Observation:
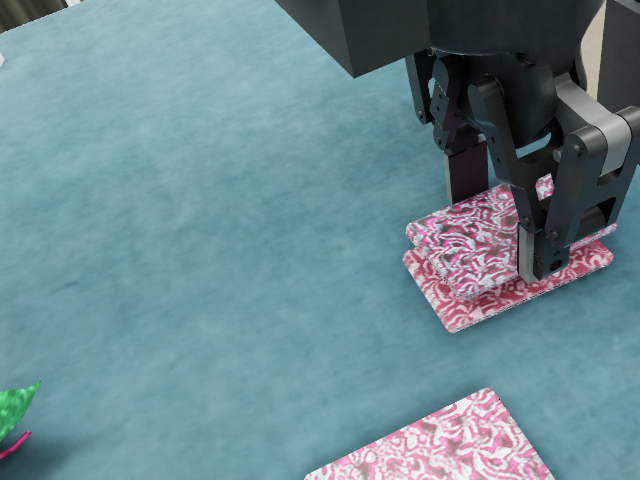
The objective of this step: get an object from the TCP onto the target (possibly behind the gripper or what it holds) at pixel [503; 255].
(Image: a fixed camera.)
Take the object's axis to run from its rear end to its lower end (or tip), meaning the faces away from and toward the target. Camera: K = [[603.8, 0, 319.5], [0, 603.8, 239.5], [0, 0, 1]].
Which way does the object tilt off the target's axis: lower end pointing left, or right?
left
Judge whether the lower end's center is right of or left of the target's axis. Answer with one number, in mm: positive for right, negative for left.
2.0
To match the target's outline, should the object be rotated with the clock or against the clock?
with
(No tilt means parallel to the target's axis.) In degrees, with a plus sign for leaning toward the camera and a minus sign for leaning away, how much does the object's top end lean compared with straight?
-2°
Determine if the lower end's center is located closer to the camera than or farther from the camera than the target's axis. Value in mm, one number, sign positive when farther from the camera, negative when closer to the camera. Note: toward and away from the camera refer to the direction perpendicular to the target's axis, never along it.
8.5
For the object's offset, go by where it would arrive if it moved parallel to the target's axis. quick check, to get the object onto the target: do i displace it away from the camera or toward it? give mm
toward the camera, 8.5 mm
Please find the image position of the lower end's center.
[506, 230]
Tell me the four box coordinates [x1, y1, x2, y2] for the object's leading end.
[403, 169, 618, 302]
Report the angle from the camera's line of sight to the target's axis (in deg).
42
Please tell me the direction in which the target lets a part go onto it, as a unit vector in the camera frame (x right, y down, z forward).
[0.23, 0.68, 0.69]
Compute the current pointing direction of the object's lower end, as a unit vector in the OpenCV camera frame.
[0.18, 0.70, 0.69]
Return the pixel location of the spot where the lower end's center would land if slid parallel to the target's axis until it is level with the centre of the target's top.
[506, 243]
